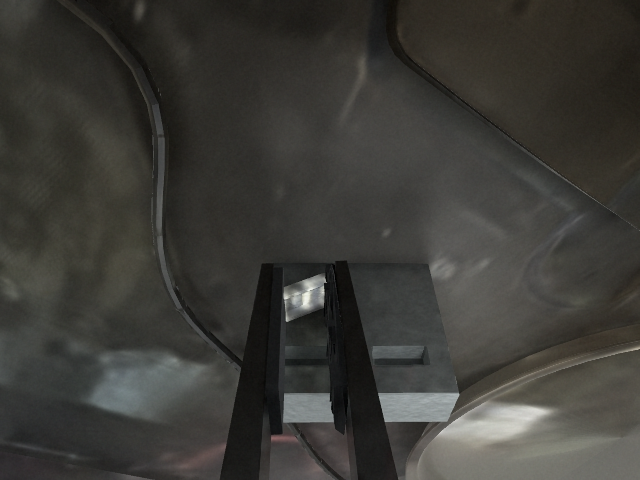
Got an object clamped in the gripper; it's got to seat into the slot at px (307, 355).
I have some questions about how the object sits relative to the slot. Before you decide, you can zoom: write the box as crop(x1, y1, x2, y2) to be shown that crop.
crop(230, 270, 380, 420)
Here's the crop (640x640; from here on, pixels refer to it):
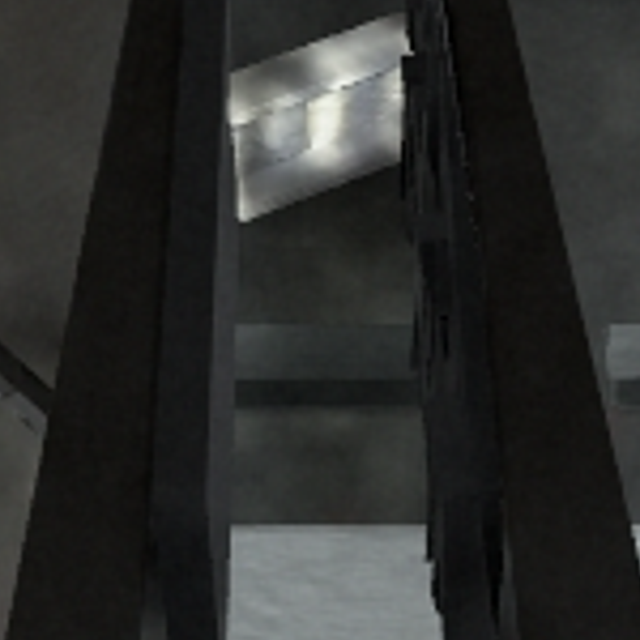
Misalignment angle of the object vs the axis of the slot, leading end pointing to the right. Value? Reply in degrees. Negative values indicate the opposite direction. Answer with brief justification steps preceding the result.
Leading end at [323, 170]
10 mm back along its center line: [320, 87]
If it were straight, that would be at [324, 88]
The difference has a component of 4.2 px to the left
At about 13.48 px/mm, that's 4.2 / 13.48 = 0.3 mm
Its back end leans asin(0.3 / 10) = 2° that way, so its leading end points to the right
So: 2
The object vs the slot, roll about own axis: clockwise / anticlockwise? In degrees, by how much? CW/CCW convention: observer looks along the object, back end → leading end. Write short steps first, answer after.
Across its leading end, its midline runs from [229, 206] to [415, 135]
Matched to the slot, that would run from [222, 172] to [425, 168]
So it's rolled about 25° anticlockwise
So: 25° anticlockwise
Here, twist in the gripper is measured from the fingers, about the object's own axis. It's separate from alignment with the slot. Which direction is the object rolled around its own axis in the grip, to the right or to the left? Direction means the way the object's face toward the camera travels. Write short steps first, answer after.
Across its leading end, its midline runs from [229, 206] to [415, 135]
Square in the fingers, that would run from [222, 174] to [425, 166]
So it's rolled about 23° to the right
So: right
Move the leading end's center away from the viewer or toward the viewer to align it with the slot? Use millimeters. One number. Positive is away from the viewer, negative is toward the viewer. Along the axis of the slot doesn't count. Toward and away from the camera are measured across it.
-11.6
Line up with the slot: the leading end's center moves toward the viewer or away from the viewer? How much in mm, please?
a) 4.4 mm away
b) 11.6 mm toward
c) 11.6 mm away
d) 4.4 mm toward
b
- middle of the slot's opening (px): [331, 365]
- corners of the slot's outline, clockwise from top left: [212, 324], [451, 324], [455, 408], [208, 409]
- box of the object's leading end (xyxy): [218, 115, 428, 228]
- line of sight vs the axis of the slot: 32°
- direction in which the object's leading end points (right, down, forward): [0.01, 0.72, 0.69]
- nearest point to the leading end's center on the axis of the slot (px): [332, 297]
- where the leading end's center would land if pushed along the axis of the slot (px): [323, 240]
